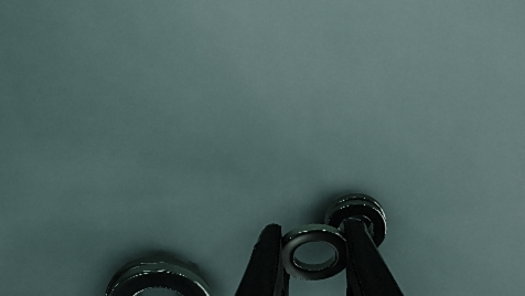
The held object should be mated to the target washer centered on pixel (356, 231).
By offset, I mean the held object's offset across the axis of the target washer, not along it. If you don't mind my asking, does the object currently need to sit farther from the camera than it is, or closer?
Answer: farther
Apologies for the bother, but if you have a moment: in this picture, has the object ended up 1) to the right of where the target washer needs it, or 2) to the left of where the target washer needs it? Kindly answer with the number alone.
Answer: 2
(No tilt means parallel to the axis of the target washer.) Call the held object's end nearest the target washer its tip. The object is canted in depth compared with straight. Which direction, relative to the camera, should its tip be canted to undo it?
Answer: Away from the camera
